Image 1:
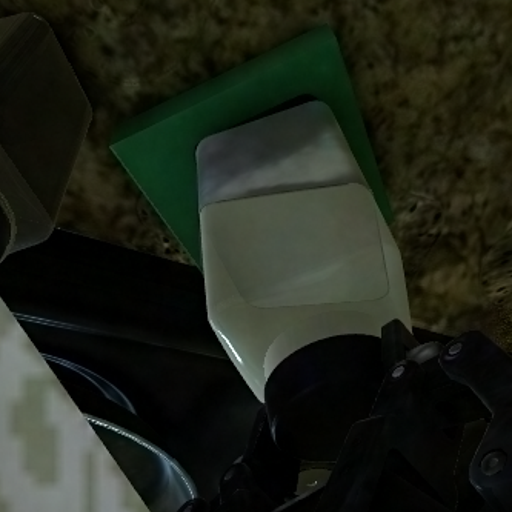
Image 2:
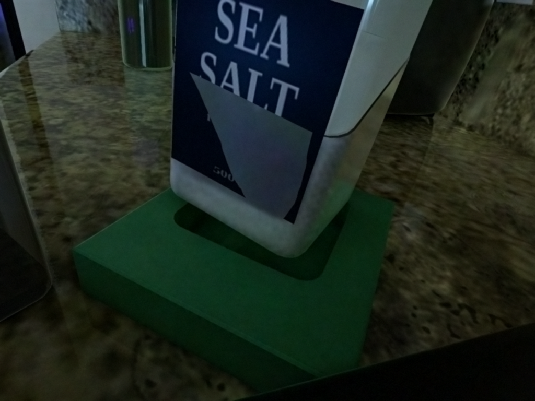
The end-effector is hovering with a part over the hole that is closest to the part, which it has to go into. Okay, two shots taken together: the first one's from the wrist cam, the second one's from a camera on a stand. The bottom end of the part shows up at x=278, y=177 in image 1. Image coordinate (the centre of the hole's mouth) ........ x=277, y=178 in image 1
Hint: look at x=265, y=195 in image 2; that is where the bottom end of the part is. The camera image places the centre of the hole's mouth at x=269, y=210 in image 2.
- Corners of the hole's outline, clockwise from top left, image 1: x=184, y=148, x=315, y=87, x=359, y=204, x=247, y=252
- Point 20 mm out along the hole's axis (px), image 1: x=281, y=195
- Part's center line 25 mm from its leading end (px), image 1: x=285, y=201
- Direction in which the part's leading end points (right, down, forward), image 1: [-0.20, -0.73, 0.65]
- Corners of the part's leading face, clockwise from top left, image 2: x=163, y=191, x=248, y=151, x=349, y=198, x=292, y=266
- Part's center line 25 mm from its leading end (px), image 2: x=275, y=153
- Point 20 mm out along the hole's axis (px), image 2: x=275, y=178
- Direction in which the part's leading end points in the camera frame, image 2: [-0.20, 0.82, 0.54]
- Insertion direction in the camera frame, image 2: [-0.14, 0.83, 0.54]
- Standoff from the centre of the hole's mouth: 7.2 mm
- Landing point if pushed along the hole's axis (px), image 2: x=263, y=206
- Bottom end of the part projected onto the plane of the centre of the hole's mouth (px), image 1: x=276, y=171
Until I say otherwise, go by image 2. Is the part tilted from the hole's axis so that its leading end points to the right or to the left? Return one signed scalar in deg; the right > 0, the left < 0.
-3.7
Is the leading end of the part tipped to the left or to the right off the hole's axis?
Left
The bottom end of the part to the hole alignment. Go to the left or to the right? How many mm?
3.7 mm right
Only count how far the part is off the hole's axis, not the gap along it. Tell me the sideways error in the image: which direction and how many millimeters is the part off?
Left, 3.7 mm
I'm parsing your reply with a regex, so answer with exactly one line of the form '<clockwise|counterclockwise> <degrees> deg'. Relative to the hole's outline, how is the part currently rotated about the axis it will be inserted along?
clockwise 6.8 deg
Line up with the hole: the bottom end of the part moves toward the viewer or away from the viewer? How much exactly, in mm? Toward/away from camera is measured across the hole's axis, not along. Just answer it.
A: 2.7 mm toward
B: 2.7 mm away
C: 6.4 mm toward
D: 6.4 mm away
A
